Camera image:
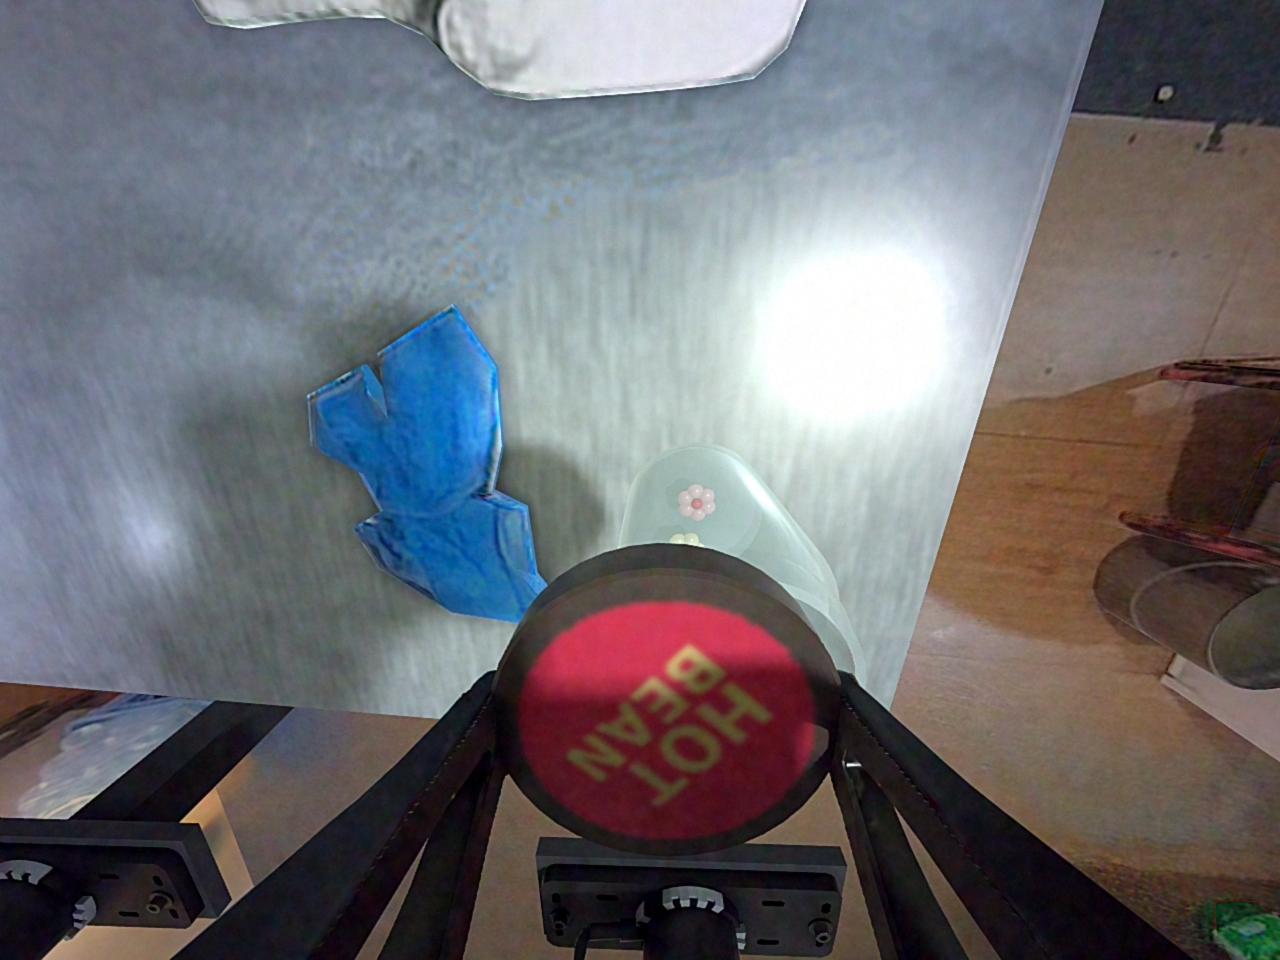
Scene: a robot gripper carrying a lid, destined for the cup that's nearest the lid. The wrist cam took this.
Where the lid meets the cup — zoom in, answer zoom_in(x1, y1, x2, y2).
zoom_in(220, 290, 890, 960)
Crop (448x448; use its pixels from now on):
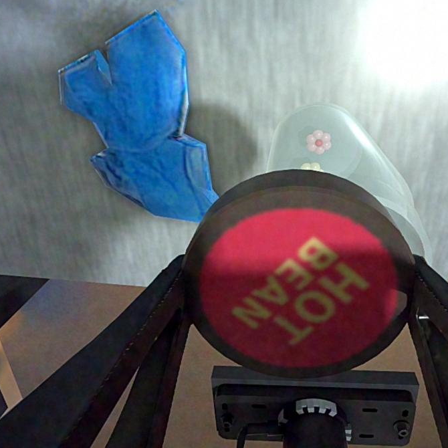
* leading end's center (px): x=296, y=266
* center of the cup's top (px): x=346, y=266
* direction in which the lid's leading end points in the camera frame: [0.03, -0.28, 0.96]
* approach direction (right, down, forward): [0.04, -0.30, 0.95]
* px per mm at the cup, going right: 2.8
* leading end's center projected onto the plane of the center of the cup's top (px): x=296, y=253
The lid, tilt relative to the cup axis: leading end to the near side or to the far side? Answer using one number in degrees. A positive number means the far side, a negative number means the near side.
1.2
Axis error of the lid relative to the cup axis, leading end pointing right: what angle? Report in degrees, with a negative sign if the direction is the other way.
-0.5
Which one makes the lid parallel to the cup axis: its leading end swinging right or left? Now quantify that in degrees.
right, 0.5°
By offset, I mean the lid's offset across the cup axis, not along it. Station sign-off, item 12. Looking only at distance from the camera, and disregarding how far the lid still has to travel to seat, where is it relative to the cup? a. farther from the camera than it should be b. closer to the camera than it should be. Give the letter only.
b
